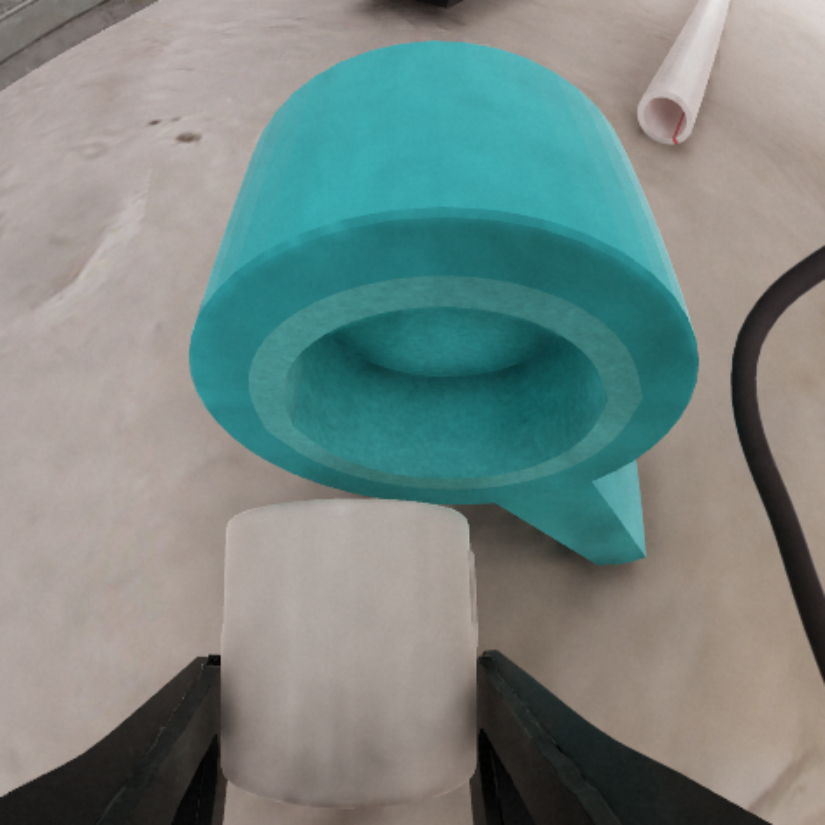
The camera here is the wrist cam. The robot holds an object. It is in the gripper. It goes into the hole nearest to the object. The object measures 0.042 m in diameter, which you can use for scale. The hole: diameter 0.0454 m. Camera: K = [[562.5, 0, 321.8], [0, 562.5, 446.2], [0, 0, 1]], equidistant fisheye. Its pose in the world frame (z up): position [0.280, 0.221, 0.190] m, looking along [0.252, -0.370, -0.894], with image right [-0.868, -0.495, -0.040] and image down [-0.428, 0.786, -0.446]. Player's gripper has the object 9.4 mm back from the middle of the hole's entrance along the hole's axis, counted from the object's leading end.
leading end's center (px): [347, 524]
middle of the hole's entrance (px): [443, 413]
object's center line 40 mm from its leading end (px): [348, 756]
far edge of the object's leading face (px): [351, 543]
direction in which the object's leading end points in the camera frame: [0.00, -0.95, 0.32]
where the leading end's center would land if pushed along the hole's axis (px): [352, 475]
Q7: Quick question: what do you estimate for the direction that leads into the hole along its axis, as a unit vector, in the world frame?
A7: [0.39, -0.92, 0.00]
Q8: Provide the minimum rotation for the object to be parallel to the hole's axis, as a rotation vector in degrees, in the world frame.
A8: [7, 3, -6]
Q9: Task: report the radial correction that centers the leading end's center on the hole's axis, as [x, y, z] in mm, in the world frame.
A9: [-11.7, -5.0, 24.3]
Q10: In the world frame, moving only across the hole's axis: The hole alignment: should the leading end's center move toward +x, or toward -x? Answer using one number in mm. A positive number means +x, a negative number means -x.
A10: -11.7
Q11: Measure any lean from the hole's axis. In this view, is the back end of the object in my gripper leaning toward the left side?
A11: No
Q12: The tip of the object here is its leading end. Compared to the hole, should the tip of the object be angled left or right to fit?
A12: Right.
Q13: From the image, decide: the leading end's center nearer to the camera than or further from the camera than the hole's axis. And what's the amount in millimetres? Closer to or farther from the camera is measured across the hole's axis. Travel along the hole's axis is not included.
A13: further, 23.8 mm
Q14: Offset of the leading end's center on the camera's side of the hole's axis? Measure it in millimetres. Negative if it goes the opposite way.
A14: -23.8
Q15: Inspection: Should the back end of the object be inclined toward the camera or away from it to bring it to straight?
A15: The back end should be inclined 8° toward the camera.
